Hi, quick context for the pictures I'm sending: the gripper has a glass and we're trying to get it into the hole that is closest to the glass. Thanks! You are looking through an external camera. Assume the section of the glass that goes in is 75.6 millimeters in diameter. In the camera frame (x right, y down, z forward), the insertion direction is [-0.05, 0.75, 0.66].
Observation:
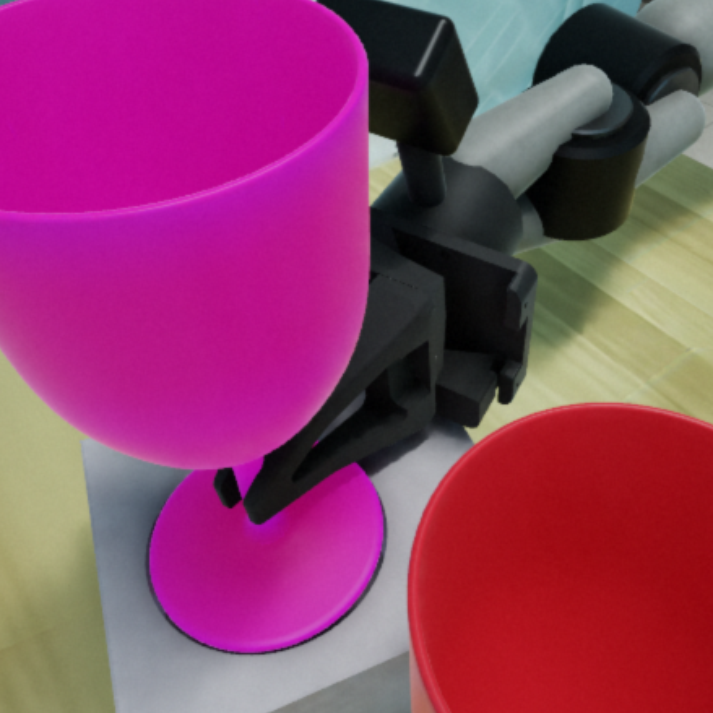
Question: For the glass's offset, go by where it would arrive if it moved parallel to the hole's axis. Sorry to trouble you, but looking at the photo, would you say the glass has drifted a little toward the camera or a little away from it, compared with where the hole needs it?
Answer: toward

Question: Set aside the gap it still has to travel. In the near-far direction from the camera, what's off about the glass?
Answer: It's too near the camera.

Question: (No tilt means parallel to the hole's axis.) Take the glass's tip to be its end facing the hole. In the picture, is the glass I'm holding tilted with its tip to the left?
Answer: No

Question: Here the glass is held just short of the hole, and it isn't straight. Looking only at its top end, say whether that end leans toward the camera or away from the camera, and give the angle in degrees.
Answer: Toward the camera, 3°

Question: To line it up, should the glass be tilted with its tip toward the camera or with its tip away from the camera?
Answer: Tilt it 3° with its tip toward the camera.
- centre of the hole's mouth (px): (269, 535)
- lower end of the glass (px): (269, 534)
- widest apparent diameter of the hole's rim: 249 px
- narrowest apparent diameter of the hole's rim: 206 px
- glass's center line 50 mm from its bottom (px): (244, 450)
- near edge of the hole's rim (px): (290, 649)
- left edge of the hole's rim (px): (145, 566)
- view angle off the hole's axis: 32°
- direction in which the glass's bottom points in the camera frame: [-0.02, 0.71, 0.70]
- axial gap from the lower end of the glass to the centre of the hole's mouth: 2.8 mm
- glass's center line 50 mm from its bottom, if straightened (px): (252, 440)
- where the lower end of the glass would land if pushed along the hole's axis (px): (270, 539)
